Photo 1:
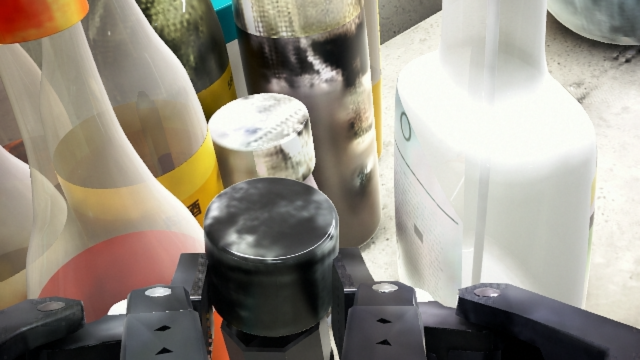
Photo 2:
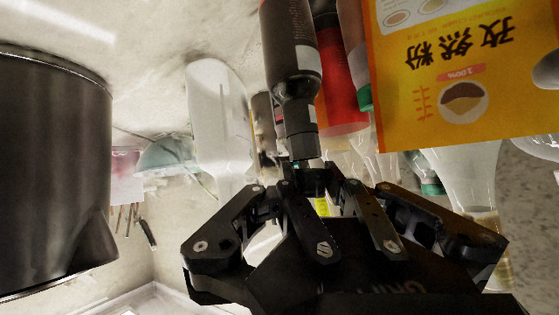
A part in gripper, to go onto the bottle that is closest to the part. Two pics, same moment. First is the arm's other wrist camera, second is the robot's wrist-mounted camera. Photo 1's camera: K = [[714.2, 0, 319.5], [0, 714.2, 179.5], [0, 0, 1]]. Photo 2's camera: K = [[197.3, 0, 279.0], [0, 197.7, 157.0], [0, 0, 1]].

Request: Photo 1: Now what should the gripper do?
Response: Tilt the part's tail end 7 deg left, pivoting on its leading end. Move the part 1.5 mm left. Then push it straight on.
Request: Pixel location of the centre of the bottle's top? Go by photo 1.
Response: (272, 312)
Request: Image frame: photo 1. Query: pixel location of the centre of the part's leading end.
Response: (273, 287)
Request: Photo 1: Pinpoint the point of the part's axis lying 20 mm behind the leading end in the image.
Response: (271, 229)
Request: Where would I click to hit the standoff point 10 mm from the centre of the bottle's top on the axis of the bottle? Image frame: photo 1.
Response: (267, 286)
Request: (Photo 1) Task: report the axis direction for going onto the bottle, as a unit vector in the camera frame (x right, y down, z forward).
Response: [0.11, 0.79, 0.61]
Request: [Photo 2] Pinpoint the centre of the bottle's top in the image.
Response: (305, 159)
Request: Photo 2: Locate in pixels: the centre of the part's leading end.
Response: (305, 169)
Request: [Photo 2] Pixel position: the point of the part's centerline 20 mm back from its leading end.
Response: (306, 192)
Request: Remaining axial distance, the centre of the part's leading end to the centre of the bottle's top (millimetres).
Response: 8.7 mm
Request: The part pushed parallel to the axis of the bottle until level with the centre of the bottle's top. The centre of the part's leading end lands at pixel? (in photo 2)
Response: (304, 159)
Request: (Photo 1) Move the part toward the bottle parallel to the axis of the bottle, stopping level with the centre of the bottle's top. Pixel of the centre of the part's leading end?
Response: (277, 309)
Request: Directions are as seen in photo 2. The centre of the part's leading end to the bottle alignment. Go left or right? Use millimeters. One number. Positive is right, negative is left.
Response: 1.5
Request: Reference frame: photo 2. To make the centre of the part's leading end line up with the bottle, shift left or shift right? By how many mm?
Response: right, 1.5 mm
